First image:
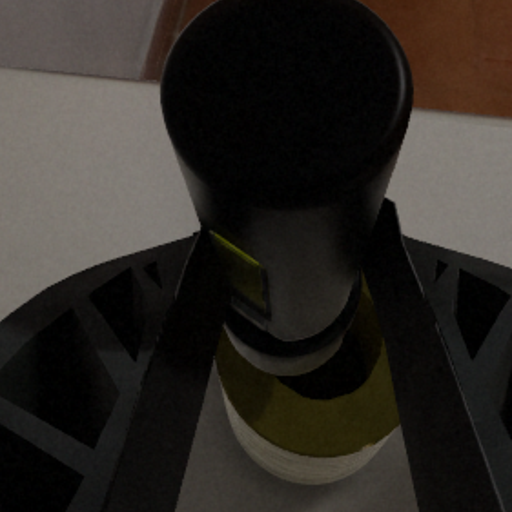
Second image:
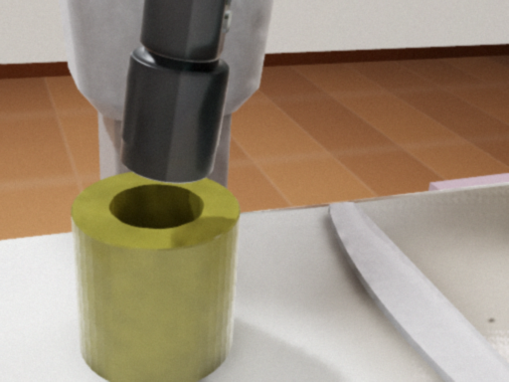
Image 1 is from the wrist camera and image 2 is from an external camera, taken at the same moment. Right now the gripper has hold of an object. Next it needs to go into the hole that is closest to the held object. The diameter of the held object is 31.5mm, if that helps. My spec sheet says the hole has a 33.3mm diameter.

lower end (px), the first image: [287, 309]
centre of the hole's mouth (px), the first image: [321, 333]
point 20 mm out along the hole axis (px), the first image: [326, 310]
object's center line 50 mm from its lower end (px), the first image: [287, 257]
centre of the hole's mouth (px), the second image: [157, 205]
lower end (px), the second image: [166, 163]
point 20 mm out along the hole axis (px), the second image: [157, 153]
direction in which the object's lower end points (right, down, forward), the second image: [-0.18, 0.89, 0.42]
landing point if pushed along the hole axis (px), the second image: [166, 218]
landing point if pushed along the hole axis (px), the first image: [286, 333]

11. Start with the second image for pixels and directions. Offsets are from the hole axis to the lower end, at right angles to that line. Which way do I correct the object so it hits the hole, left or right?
left

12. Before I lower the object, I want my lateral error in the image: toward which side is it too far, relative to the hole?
The right.

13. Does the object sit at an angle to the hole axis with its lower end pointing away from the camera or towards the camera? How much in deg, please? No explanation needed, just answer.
towards, 1 degree

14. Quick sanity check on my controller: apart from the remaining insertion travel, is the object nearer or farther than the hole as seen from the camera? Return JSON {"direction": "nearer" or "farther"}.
{"direction": "nearer"}

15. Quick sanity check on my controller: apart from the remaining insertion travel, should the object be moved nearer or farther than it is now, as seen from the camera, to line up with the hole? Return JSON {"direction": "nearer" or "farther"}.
{"direction": "farther"}

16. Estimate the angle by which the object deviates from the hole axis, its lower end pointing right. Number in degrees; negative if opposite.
-7

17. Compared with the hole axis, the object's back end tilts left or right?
right
